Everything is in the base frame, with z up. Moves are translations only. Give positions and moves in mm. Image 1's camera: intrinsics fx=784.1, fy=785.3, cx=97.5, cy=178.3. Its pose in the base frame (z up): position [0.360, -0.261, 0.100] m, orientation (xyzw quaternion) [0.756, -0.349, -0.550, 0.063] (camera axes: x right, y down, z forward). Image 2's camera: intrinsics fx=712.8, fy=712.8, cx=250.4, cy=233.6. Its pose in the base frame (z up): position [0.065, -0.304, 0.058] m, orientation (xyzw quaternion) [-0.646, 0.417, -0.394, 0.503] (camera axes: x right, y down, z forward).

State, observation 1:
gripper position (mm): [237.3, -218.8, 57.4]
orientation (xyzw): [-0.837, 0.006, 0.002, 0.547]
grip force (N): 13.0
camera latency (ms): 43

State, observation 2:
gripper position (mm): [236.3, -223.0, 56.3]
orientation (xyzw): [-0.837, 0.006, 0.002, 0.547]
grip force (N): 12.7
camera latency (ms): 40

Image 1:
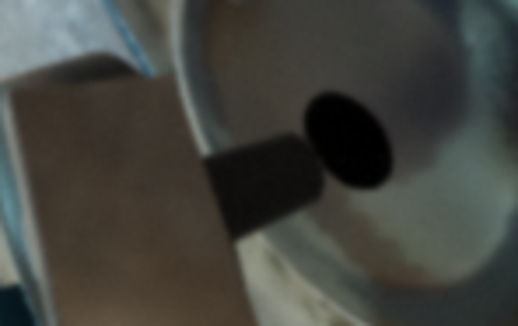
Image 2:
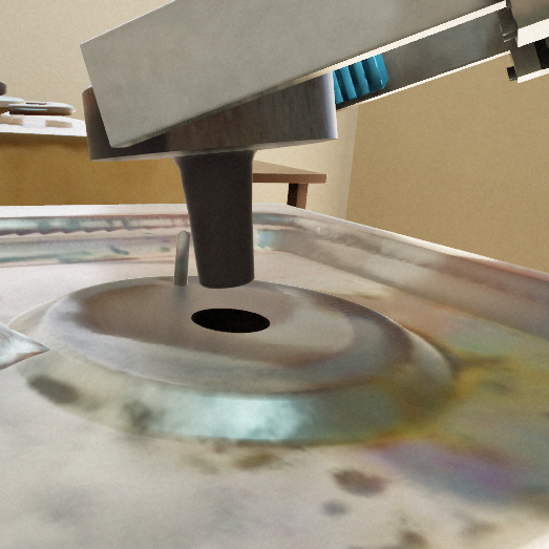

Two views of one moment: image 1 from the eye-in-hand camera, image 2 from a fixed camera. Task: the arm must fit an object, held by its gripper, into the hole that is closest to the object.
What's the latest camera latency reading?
40 ms
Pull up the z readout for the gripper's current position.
56.3 mm
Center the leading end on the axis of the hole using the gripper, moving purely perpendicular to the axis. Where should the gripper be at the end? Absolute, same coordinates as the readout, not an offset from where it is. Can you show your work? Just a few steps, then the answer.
Now at [236.3, -223.0, 56.3]
Move by [1.9, -1.2, 0.0]
x: 236.3 + 1.9 = 238.2
y: -223.0 - 1.2 = -224.2
z: 56.3 + 0.0 = 56.3
=> [238.2, -224.2, 56.3]
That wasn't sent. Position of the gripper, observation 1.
[237.3, -218.8, 57.4]
